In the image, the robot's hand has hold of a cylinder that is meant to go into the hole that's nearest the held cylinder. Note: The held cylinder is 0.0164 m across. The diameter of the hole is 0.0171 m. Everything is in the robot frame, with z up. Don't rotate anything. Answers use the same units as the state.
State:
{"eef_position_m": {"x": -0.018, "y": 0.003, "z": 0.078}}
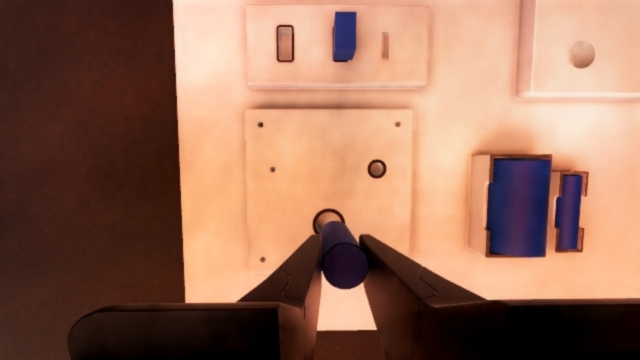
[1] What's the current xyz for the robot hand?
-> {"x": -0.018, "y": 0.003, "z": 0.078}
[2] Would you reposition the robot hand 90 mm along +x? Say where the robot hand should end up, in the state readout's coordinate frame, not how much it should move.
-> {"x": 0.072, "y": 0.003, "z": 0.078}
